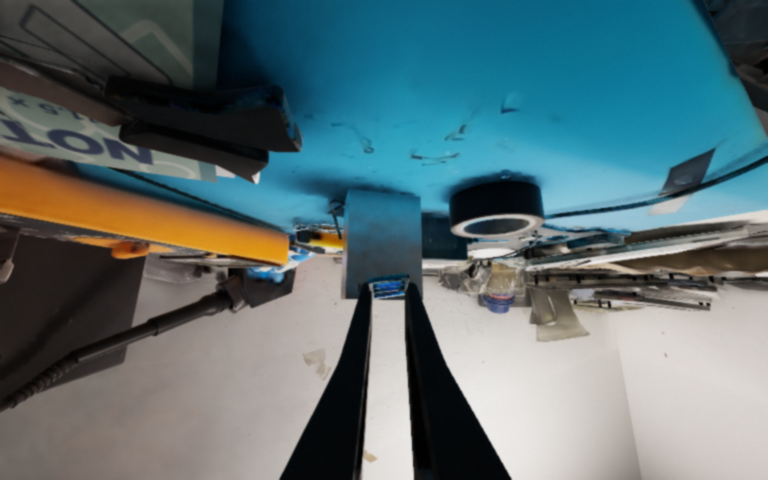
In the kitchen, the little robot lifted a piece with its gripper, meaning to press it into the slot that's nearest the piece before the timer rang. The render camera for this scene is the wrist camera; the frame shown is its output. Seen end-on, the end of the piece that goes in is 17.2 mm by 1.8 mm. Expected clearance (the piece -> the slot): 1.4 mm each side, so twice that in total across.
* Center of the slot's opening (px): (377, 288)
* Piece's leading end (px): (388, 295)
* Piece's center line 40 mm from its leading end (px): (399, 276)
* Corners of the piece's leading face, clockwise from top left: (370, 295), (405, 291), (406, 294), (371, 299)
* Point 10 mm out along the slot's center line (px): (381, 287)
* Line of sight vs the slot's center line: 14 deg
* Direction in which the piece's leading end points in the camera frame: [-0.07, 0.35, 0.94]
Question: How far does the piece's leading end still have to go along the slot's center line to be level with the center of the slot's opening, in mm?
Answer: Unclear from nearly end-on: about 13 to 29 mm. A look from the side would help.
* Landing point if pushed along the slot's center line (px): (376, 295)
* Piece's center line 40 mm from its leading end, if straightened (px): (422, 293)
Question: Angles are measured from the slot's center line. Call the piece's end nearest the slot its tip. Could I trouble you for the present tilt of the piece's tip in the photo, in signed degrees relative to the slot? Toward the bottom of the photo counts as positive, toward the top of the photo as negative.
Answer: +8°
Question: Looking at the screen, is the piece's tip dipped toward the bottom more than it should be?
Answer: Yes
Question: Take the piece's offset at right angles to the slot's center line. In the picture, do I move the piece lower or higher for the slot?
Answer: Move it higher in the picture.
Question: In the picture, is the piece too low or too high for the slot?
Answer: It's too low in the picture.
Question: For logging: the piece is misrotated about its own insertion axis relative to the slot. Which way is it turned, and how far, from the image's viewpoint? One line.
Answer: counterclockwise 7 degrees
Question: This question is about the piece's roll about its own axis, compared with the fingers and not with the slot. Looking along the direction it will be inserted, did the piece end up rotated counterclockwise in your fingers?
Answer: Yes
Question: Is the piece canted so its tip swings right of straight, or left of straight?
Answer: Right
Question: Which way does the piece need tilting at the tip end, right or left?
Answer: Left
